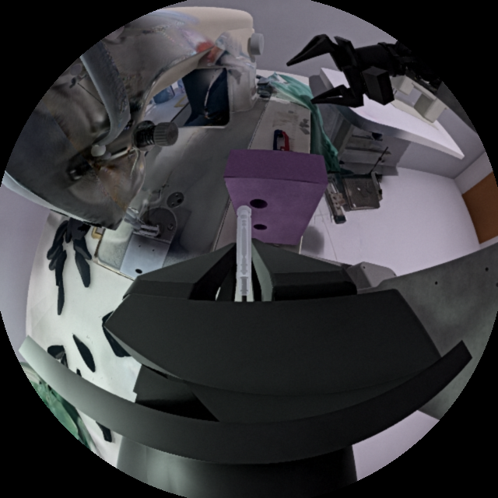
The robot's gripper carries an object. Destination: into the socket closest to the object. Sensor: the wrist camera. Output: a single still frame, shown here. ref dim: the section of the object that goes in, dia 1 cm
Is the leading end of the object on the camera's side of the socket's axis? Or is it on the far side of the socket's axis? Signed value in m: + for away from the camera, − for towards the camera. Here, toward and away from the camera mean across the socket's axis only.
0.0054

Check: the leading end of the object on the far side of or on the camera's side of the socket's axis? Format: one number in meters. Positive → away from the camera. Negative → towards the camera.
0.0054

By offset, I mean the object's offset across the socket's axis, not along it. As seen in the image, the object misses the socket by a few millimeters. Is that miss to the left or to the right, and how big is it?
To the left, 9.5 mm

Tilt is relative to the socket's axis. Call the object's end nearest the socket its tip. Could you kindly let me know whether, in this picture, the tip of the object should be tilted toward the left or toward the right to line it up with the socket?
The tip should be tilted toward the right.

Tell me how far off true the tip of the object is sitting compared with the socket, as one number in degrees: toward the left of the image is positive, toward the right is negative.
6.9°

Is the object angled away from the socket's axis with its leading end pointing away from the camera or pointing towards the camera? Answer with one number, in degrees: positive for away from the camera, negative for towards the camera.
1.4

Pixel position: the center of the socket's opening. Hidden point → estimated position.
(258, 203)

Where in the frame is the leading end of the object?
(244, 208)

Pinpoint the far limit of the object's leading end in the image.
(244, 211)

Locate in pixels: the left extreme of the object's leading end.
(237, 208)

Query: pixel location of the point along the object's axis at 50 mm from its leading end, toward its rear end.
(244, 279)

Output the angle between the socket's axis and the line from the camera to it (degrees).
58.7°

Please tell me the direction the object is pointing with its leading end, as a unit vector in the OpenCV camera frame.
[-0.01, -0.95, 0.30]

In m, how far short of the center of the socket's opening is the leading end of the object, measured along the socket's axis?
0.0017 m

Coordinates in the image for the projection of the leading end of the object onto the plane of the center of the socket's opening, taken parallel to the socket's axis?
(244, 206)
